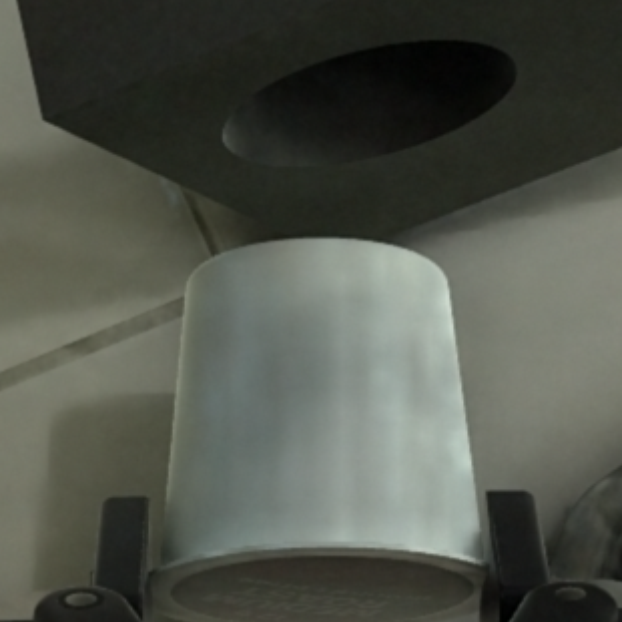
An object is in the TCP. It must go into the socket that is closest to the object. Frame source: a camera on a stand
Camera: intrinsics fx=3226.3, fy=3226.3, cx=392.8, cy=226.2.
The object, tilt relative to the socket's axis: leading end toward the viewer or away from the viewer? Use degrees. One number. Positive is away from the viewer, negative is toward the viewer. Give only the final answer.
1
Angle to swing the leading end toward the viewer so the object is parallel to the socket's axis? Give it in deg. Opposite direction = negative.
1
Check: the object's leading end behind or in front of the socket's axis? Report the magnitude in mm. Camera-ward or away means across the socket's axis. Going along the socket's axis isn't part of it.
Behind, 14.5 mm
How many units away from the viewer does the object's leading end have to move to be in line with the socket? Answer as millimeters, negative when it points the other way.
-14.5
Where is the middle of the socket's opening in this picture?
(370, 105)
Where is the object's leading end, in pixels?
(317, 277)
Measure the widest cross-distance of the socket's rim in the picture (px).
301 px
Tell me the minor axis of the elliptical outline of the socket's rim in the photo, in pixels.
107 px
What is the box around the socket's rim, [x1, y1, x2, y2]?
[223, 39, 516, 166]
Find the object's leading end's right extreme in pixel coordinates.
(447, 272)
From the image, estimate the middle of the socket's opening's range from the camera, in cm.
44.1 cm
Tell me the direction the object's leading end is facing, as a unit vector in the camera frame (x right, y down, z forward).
[-0.02, -0.94, 0.34]
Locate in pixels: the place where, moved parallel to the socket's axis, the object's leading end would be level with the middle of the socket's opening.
(289, 163)
